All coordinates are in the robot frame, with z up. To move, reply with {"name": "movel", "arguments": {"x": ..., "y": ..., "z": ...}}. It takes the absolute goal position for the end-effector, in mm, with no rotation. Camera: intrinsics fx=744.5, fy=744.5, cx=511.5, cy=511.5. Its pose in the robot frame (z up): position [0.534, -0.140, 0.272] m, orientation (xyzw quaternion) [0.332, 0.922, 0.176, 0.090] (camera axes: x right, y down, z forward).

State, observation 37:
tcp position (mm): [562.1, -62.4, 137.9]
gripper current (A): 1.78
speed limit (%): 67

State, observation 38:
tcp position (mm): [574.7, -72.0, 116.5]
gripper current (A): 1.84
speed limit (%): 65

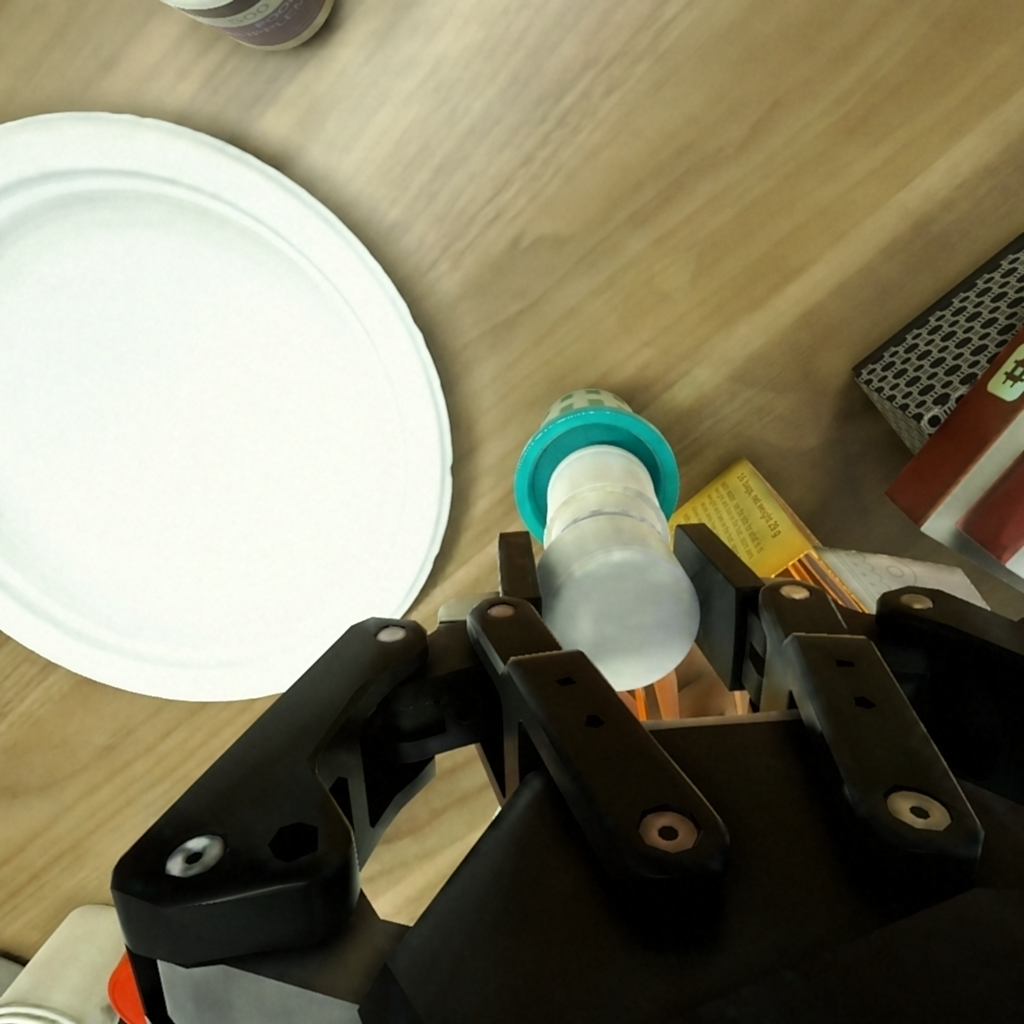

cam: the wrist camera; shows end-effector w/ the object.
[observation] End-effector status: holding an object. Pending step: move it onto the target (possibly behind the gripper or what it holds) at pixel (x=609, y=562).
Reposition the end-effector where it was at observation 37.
{"name": "movel", "arguments": {"x": 562.1, "y": -62.4, "z": 137.9}}

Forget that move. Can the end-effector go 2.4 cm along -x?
{"name": "movel", "arguments": {"x": 550.7, "y": -72.0, "z": 116.5}}
